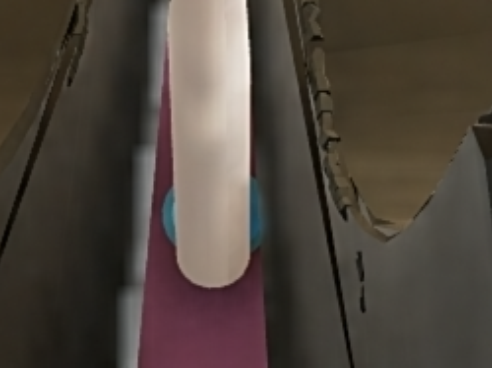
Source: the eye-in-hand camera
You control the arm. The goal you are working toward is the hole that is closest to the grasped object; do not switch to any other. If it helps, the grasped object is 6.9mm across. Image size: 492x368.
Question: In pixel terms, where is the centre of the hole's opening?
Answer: [217, 213]

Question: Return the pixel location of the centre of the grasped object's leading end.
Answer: [213, 257]

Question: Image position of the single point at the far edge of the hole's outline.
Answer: [216, 173]

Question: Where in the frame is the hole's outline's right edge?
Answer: [262, 211]

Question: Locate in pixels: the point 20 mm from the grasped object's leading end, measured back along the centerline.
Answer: [210, 125]

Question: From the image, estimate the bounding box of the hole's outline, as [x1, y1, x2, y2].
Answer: [172, 173, 262, 254]

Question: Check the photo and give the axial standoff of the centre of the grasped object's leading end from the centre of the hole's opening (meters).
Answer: 0.002 m

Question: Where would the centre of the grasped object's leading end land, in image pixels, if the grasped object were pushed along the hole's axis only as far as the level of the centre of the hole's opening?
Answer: [213, 270]

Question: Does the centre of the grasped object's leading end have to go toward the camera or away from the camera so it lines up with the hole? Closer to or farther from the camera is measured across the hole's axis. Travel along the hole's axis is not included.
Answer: away

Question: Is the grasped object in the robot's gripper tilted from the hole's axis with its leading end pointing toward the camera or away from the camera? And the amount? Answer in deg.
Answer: toward, 3°

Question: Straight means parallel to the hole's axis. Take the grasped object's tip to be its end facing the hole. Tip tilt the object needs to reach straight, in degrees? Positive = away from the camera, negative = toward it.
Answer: +3°

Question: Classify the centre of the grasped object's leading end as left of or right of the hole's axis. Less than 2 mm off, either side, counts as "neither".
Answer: neither
